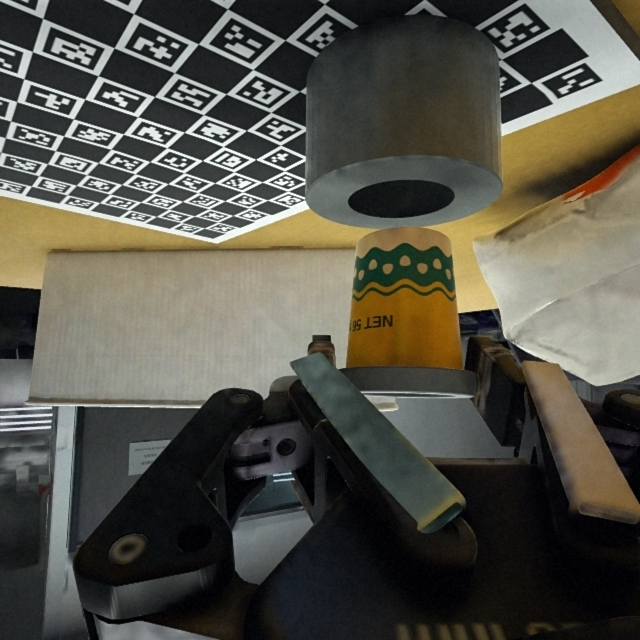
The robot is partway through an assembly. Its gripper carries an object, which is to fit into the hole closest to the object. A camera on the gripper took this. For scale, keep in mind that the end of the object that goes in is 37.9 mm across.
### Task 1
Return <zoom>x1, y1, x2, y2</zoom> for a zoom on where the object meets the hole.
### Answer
<zoom>240, 150, 560, 470</zoom>
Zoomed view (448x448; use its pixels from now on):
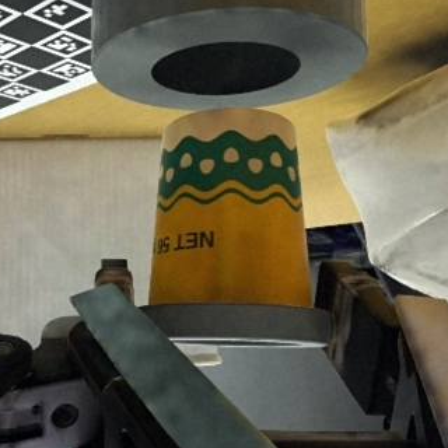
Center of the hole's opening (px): (224, 71)
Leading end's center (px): (227, 132)
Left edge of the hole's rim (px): (151, 75)
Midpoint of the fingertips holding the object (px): (221, 291)
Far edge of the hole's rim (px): (224, 95)
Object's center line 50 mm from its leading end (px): (228, 317)
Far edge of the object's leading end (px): (227, 154)
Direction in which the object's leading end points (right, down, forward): [0.03, -0.98, 0.20]
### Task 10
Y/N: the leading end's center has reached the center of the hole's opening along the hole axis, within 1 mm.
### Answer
No
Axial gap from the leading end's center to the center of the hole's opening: 15.0 mm
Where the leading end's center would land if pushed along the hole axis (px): (227, 79)
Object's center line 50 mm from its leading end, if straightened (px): (229, 318)
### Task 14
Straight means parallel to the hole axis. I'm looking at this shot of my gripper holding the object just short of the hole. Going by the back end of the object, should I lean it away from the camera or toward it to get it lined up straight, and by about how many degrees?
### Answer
Away from the camera, 6°
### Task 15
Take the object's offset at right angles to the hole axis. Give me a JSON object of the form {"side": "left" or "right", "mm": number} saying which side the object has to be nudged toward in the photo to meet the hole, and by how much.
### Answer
{"side": "left", "mm": 0.8}
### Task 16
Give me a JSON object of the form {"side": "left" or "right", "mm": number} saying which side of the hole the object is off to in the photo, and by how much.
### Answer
{"side": "right", "mm": 0.8}
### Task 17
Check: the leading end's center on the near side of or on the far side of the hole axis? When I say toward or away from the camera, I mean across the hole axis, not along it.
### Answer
Far side
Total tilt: 6 deg
